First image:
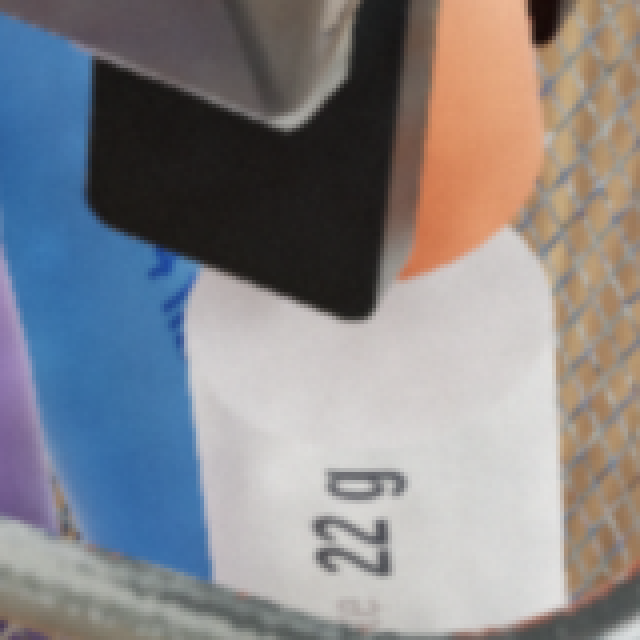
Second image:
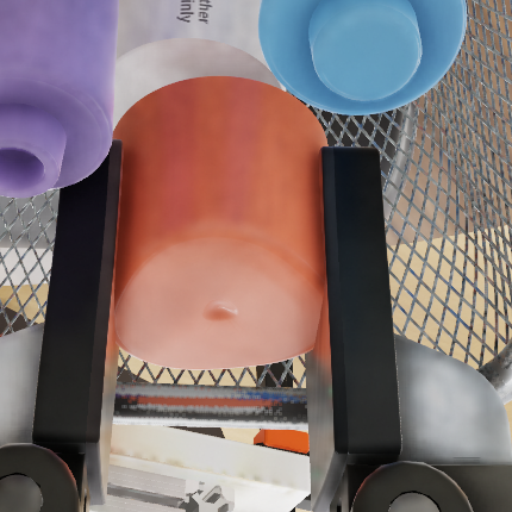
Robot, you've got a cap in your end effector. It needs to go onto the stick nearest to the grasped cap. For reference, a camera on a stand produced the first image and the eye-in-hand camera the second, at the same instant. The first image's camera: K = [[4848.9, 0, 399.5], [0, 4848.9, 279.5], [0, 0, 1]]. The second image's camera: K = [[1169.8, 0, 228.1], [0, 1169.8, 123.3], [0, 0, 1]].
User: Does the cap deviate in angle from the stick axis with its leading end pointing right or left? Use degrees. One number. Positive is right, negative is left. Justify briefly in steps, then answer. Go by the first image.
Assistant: Leading end at (346, 156)
10 mm back along its center line: (333, 48)
If it were straight, that would be at (337, 51)
The difference has a component of 3.4 px left
At about 14.55 px/mm, that's 3.4 / 14.55 = 0.2 mm
Its back end leans asin(0.2 / 10) = 1° that way, so its leading end points right
Final answer: +1
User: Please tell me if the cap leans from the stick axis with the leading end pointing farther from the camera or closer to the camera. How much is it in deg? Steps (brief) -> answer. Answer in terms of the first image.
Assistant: Leading end at (346, 156)
10 mm back along its center line: (333, 48)
If it were straight, that would be at (337, 51)
The difference has a component of 3.9 px farther from the camera
At about 9.84 px/mm, that's 3.9 / 9.84 = 0.4 mm
Its back end leans asin(0.4 / 10) = 2° that way, so its leading end points closer to the camera
Final answer: Closer, 2°
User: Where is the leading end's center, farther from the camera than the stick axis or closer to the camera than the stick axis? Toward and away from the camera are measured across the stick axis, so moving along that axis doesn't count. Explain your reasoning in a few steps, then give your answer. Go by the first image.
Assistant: The first image: leading end at (346, 156), stick at (368, 312)
The second image: leading end at (218, 155), stick at (189, 109)
Let g be the gap along the axis, d the offset away from the first image's camera, and s the offset to the right in the first image
s ≈ -0.6 mm
In the first image it looks 11.0 mm out along the axis: 0.7 g + 0.71 d = 11.0
In the second image it looks 5.7 mm out along the axis: 0.72 g - 0.34 d + 0.61 s = 5.7
Solving: g = 10.7 mm, d = 4.9 mm
Final answer: Farther
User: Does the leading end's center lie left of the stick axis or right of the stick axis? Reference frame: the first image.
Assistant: Left
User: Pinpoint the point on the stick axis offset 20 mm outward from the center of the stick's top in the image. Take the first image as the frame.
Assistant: (351, 107)
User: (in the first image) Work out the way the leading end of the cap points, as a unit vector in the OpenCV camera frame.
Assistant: [0.08, 0.73, 0.68]
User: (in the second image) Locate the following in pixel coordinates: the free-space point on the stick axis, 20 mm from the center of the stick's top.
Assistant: (183, 225)
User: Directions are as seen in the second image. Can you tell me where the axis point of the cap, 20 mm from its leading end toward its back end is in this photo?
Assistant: (219, 280)
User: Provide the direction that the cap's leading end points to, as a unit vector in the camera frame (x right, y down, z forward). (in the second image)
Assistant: [-0.01, -0.70, 0.72]
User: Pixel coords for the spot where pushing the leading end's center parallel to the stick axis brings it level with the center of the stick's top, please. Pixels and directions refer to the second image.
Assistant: (220, 96)
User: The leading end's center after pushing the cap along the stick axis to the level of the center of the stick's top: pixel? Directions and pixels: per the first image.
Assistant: (355, 264)
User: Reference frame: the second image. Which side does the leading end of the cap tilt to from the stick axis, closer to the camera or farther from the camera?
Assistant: Farther
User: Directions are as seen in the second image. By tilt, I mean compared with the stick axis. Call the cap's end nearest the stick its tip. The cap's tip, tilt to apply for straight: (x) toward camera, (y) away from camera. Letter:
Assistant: x
